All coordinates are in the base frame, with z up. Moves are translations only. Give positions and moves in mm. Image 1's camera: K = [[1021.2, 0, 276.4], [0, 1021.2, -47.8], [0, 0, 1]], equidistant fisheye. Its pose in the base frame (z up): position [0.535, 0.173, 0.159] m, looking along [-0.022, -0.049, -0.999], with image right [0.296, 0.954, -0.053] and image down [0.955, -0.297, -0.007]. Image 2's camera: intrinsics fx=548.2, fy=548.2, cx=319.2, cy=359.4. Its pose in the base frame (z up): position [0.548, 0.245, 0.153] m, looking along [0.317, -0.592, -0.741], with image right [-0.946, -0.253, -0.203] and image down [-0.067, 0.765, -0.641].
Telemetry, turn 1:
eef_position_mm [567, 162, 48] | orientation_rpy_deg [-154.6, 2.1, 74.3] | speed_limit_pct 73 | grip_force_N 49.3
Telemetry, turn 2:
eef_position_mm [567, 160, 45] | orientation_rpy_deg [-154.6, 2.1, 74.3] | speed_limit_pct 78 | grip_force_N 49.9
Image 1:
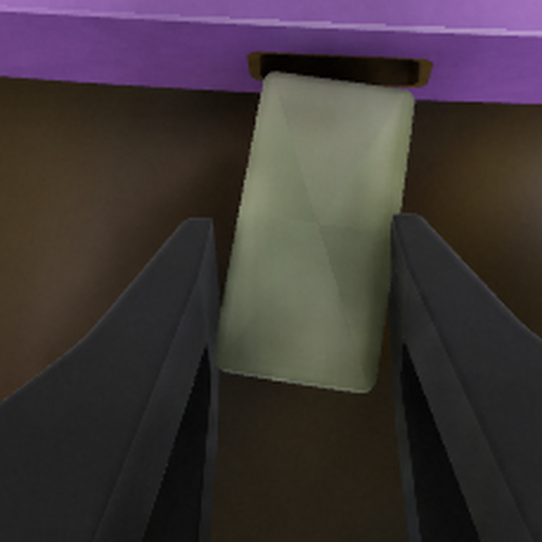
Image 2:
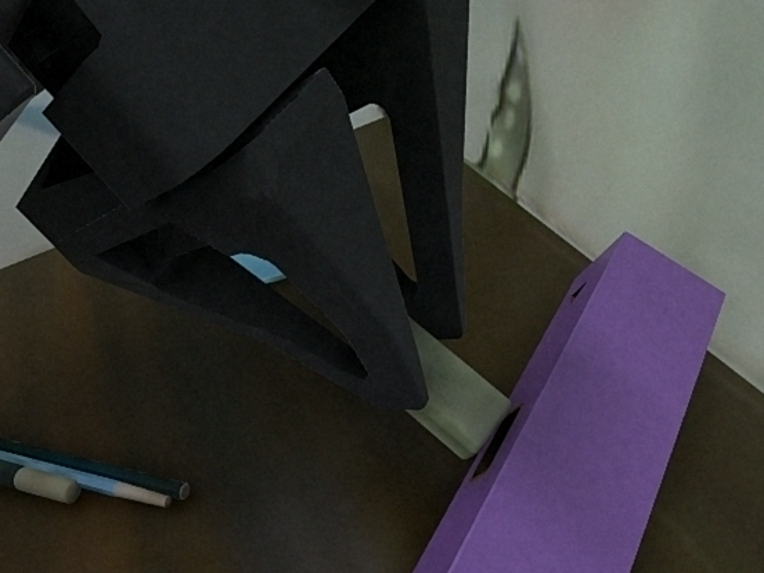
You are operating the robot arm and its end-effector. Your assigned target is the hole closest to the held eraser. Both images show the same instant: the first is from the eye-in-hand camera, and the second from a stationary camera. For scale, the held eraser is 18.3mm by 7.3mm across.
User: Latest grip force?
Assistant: 49.9 N
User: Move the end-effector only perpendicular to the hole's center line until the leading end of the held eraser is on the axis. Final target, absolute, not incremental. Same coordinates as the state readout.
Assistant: [568, 160, 43]
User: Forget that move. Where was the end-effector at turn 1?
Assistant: [567, 162, 48]
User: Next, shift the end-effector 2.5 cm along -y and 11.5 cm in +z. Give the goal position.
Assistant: [567, 135, 160]
